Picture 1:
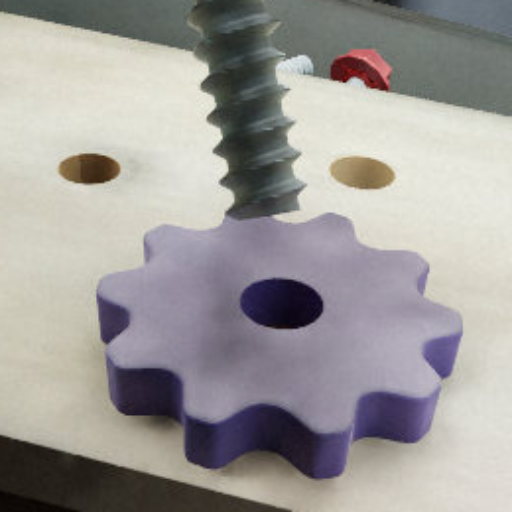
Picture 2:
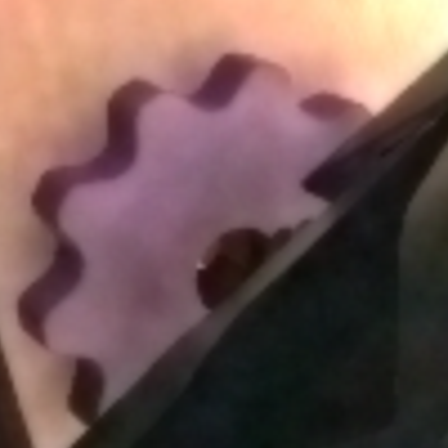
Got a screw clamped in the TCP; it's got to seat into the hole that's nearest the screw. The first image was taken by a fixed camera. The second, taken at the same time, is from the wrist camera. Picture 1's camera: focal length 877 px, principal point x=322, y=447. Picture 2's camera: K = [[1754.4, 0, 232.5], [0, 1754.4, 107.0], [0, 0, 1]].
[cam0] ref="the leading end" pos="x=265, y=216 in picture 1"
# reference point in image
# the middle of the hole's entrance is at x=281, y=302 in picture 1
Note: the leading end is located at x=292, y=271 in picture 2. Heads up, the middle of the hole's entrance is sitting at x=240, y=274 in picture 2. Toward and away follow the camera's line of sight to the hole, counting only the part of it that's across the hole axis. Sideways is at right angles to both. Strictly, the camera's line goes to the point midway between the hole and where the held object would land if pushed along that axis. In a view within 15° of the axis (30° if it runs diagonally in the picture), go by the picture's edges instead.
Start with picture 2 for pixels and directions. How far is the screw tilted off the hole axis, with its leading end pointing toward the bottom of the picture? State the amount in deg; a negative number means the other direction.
33

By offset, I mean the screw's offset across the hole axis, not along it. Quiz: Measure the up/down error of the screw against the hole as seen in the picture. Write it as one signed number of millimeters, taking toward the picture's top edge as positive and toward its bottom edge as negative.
+4 mm

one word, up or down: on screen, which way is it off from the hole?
up

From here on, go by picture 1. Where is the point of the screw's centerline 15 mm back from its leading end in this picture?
x=243, y=100

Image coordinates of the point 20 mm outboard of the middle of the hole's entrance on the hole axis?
x=291, y=175

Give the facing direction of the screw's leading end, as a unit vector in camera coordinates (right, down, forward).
[0.17, 0.94, 0.29]

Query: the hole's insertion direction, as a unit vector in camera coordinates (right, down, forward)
[-0.10, 0.69, 0.72]

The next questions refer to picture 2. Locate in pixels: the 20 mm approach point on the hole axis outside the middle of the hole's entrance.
x=320, y=323

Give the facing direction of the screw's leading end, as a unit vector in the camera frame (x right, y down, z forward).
[-0.65, 0.31, 0.70]

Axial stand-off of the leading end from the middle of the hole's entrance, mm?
12 mm

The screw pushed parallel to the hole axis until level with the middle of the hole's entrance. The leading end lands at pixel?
x=244, y=244

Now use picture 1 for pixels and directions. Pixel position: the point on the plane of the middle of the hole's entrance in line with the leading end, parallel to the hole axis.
x=261, y=290
